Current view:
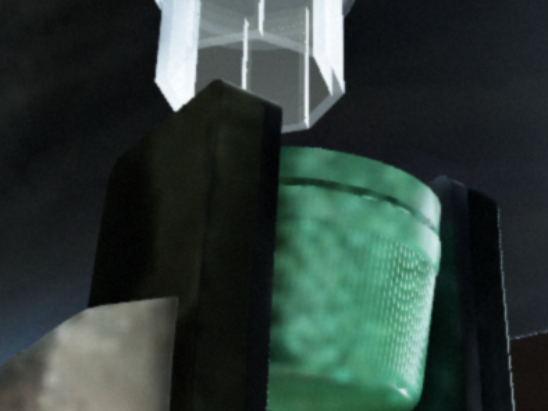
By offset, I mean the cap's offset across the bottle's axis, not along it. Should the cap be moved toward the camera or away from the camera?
toward the camera
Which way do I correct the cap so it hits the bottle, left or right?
left
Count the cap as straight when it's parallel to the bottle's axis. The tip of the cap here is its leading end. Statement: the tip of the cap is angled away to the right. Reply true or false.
true
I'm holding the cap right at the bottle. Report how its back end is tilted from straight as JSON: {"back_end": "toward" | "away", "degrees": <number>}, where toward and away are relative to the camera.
{"back_end": "away", "degrees": 10.4}
